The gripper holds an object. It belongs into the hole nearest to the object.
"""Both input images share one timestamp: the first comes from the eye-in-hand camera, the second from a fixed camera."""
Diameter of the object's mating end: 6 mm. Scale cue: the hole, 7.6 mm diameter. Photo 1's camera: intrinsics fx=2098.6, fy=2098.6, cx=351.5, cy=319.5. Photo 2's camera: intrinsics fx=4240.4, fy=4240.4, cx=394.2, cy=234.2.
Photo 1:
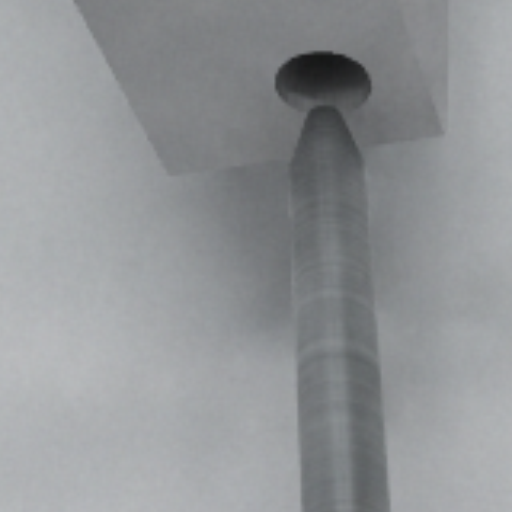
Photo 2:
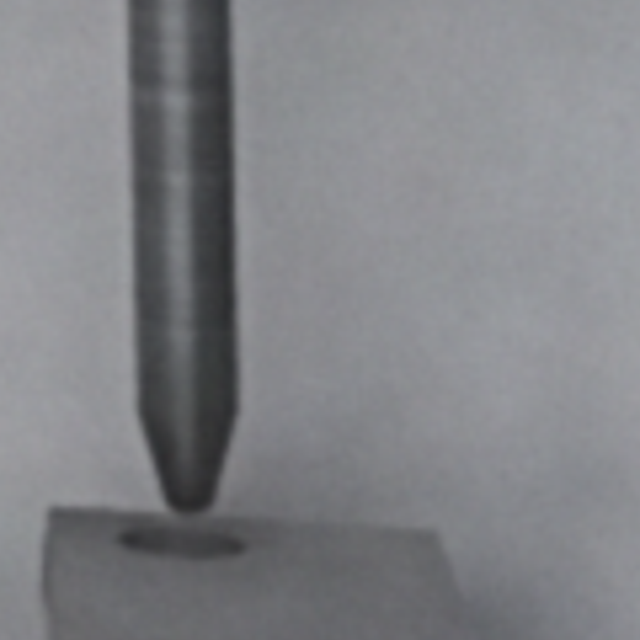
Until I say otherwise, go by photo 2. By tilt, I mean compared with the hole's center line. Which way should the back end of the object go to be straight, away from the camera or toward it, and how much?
Away from the camera, 2 degrees.
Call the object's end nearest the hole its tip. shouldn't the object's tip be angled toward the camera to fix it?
yes
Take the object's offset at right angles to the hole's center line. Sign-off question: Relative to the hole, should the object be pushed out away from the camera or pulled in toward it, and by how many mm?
In toward the camera, 1.6 mm
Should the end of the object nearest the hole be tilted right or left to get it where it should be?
left
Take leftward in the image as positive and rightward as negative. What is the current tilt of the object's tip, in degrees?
-5°
